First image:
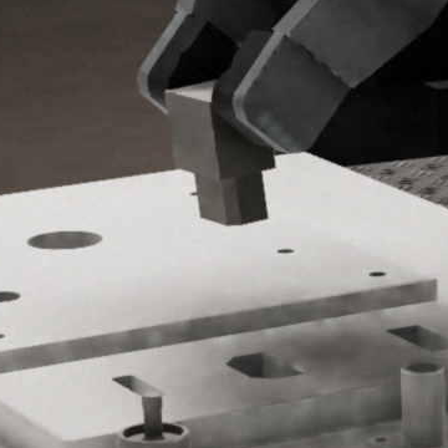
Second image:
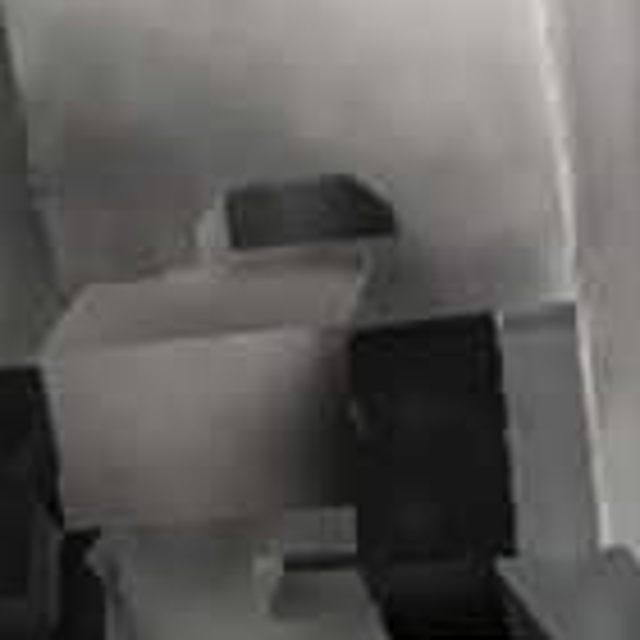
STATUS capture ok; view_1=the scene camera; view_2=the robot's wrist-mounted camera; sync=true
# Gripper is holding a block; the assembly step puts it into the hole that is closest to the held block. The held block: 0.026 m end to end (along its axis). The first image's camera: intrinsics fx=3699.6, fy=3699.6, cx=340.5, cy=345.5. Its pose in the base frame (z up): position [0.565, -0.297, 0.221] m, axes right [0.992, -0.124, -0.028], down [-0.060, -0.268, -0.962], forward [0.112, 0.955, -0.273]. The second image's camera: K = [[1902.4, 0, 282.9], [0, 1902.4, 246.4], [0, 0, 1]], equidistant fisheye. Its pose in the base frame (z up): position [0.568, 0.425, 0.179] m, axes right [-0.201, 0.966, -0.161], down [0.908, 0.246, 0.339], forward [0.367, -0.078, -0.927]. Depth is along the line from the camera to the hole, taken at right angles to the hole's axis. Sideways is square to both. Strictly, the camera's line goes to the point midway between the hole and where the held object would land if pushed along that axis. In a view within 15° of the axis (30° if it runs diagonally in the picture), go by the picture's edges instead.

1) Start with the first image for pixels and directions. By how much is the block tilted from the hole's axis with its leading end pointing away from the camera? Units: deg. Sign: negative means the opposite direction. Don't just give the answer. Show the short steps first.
Leading end at (232, 217)
20 mm back along its center line: (218, 119)
If it were straight, that would be at (228, 118)
The difference has a component of 0.6 px away from the camera
At about 1.08 px/mm, that's 0.6 / 1.08 = 0.6 mm
Its tail end leans asin(0.6 / 20) = 2° that way, so its leading end points towards the camera
Answer: -2
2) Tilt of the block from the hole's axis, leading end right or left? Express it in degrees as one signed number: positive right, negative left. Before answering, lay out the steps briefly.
Leading end at (232, 217)
20 mm back along its center line: (218, 119)
If it were straight, that would be at (228, 118)
The difference has a component of 10.2 px left
At about 5.08 px/mm, that's 10.2 / 5.08 = 2.0 mm
Its tail end leans asin(2.0 / 20) = 6° that way, so its leading end points right
Answer: 6
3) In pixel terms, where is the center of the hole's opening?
(261, 366)
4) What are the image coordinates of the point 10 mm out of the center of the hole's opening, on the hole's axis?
(259, 318)
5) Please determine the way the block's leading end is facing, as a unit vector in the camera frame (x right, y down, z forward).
[0.13, 0.96, 0.25]
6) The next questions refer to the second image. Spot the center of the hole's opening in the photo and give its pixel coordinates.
(296, 233)
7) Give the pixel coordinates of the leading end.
(254, 312)
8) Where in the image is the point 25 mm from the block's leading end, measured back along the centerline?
(207, 425)
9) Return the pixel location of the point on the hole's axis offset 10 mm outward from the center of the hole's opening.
(279, 271)
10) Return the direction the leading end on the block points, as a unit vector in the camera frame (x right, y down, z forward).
[0.11, -0.26, 0.96]
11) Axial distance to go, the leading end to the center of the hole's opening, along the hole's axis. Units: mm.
30.9 mm
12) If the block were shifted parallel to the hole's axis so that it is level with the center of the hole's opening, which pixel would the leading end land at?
(312, 188)
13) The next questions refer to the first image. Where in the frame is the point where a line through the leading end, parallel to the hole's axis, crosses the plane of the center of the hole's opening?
(237, 367)
